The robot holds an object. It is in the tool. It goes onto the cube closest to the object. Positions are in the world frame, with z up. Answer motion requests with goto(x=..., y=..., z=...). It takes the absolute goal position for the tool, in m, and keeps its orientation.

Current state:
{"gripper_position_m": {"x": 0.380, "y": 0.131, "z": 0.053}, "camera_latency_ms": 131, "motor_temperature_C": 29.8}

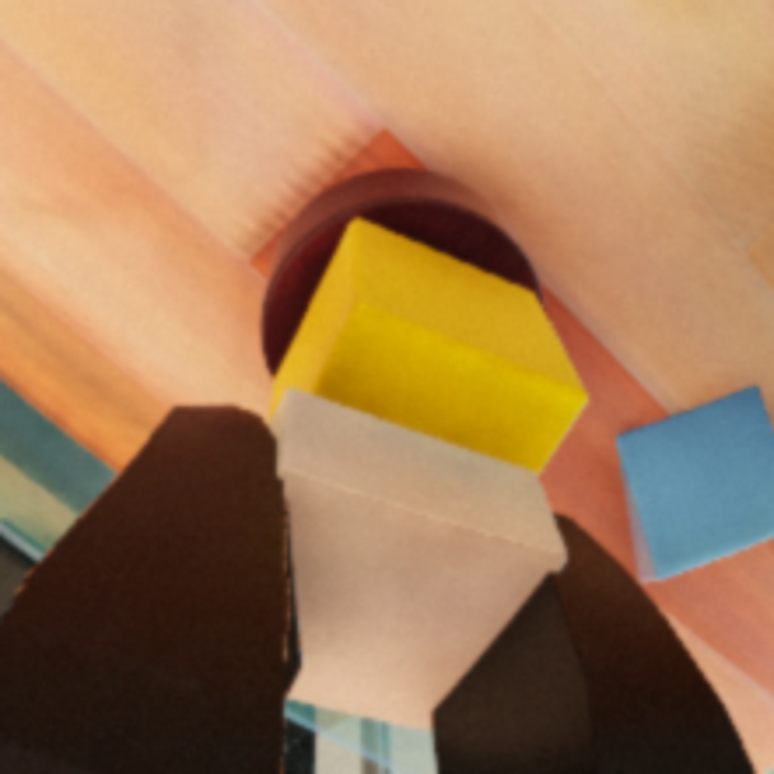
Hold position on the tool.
goto(x=0.380, y=0.131, z=0.053)
